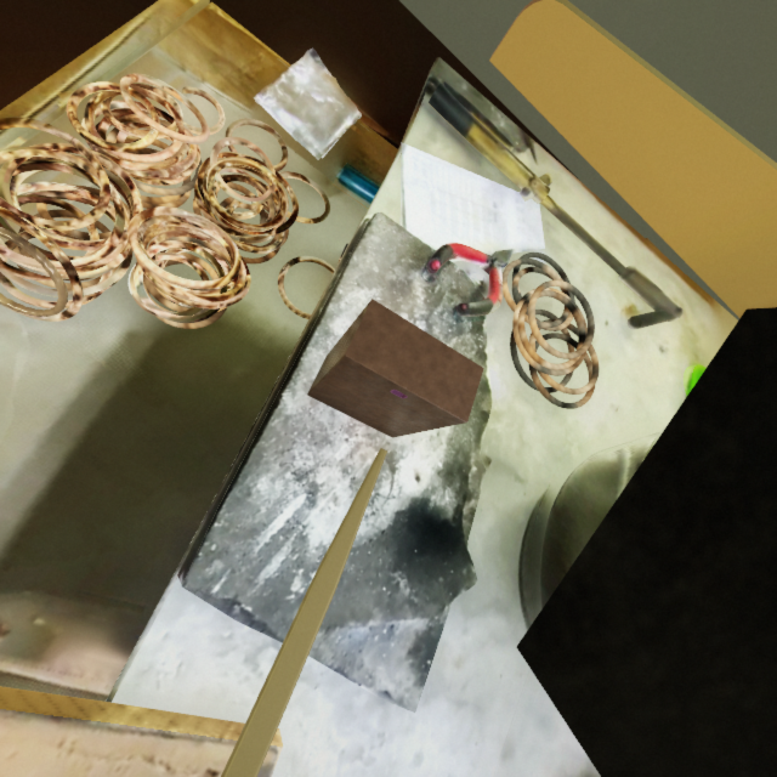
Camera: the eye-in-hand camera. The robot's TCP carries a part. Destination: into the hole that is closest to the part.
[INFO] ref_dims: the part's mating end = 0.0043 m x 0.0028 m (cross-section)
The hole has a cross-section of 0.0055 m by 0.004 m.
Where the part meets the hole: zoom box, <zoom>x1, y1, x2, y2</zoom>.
<zoom>270, 340, 470, 540</zoom>
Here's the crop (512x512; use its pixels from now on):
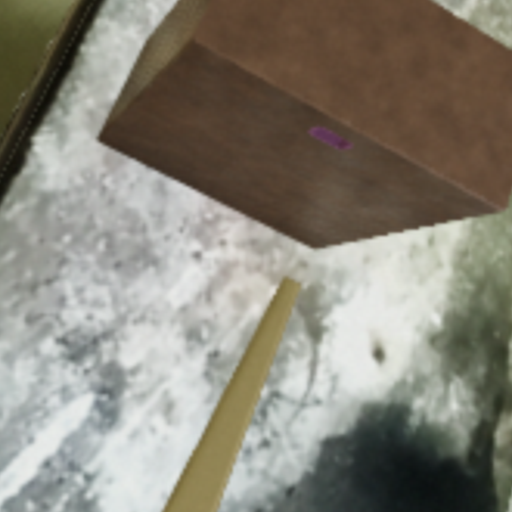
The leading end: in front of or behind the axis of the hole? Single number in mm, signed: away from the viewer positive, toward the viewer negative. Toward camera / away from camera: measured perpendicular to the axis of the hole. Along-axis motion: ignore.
-6.9
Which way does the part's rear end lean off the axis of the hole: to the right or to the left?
Left
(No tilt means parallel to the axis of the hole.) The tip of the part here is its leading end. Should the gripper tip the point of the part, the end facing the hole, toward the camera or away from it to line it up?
Toward the camera
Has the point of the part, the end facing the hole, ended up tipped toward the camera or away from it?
Away from it
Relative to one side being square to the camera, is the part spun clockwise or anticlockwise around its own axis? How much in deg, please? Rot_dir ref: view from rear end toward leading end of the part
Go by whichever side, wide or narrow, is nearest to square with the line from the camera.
Unclear from this view: somewhere between 46 deg clockwise and 2 deg clockwise. A closer look or another angle would help.
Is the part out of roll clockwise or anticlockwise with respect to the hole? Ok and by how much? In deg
Unclear from this view: probably between 30 deg clockwise and 15 deg anticlockwise. A closer look or another angle would help.
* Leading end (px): (292, 281)
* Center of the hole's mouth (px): (330, 138)
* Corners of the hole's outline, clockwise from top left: (309, 132), (320, 127), (352, 144), (340, 149)
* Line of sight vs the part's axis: 74 deg
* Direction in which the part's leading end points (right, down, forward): [0.39, -0.82, 0.42]
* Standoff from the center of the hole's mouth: 23.3 mm
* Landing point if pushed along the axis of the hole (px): (352, 127)
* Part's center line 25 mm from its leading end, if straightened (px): (217, 472)
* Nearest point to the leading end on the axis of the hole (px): (272, 284)
